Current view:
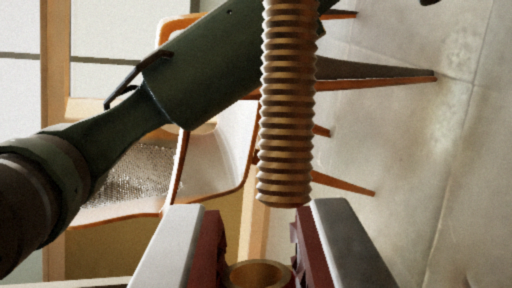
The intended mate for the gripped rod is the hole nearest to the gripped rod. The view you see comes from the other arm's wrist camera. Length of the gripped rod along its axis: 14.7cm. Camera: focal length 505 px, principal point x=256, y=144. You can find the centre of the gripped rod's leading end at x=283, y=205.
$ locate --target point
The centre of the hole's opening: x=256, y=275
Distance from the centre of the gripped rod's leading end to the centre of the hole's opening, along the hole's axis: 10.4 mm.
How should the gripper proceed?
Swing the gripped rod's back end 4 degrees left and 12 degrees closer to the camera, pivoting on its leading end. Move the gripped rod 4 mm left and 4 mm farther from the camera. Then slide it straight in.
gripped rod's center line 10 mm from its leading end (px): x=286, y=116
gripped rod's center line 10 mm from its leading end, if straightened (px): x=280, y=118
